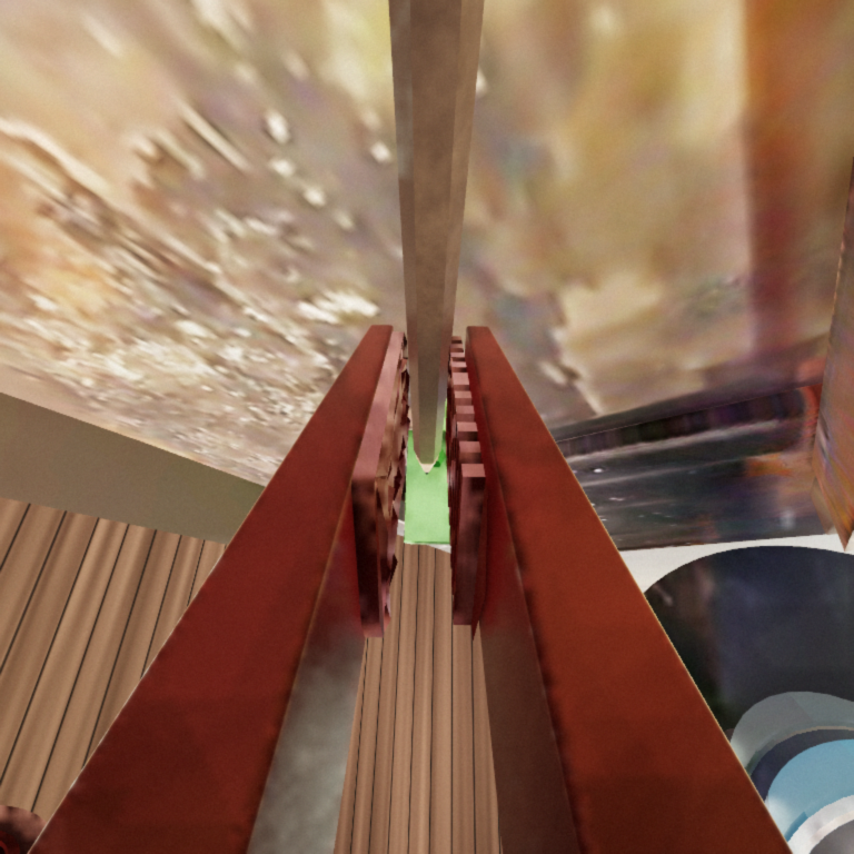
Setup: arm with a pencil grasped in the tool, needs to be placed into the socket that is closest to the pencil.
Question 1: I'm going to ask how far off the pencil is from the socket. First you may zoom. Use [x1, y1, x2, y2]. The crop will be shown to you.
[360, 410, 480, 530]
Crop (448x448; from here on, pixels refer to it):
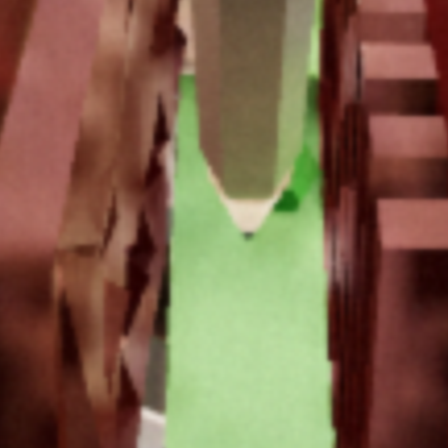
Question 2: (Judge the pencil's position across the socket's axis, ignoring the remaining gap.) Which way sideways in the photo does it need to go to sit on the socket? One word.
right
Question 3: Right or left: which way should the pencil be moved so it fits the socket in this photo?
right
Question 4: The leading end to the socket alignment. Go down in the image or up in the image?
up
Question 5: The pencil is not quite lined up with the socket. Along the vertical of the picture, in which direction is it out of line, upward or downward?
Downward
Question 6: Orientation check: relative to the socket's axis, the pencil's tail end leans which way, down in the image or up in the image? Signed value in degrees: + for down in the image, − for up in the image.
-9
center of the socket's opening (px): (270, 168)
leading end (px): (248, 236)
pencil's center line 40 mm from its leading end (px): (252, 16)
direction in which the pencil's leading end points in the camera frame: [-0.01, 0.42, 0.91]
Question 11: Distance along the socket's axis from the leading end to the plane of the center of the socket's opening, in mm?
Can't tell exactly when looking along the axis: about 0 to 12 mm. A side view would help.
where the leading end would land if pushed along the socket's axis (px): (248, 238)
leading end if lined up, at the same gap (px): (270, 167)
